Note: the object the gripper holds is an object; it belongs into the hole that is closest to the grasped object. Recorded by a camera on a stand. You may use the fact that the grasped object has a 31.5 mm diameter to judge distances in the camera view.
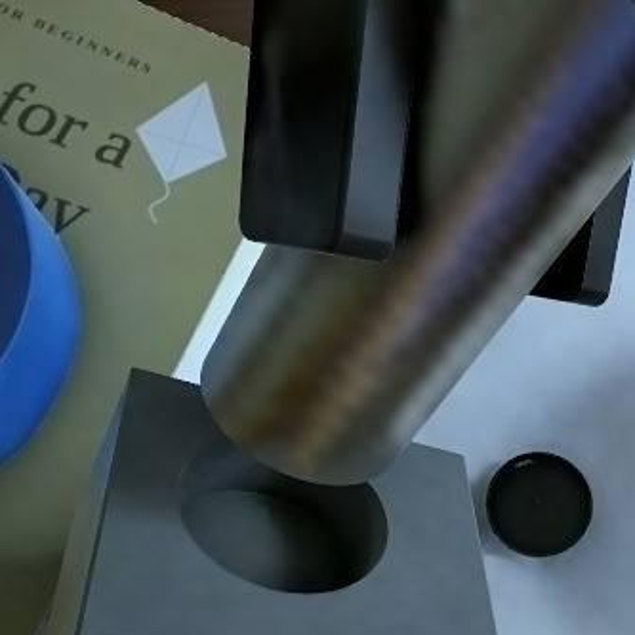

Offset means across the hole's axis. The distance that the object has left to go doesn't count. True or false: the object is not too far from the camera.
False
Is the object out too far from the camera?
Yes
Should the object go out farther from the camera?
No
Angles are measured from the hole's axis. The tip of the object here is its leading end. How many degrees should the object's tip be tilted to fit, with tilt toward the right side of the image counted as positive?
3°
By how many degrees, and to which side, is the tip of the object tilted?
3° to the left
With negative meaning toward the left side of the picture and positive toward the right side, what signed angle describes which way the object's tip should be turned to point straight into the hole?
+3°
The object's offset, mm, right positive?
-6 mm
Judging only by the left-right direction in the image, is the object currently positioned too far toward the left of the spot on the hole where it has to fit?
Yes
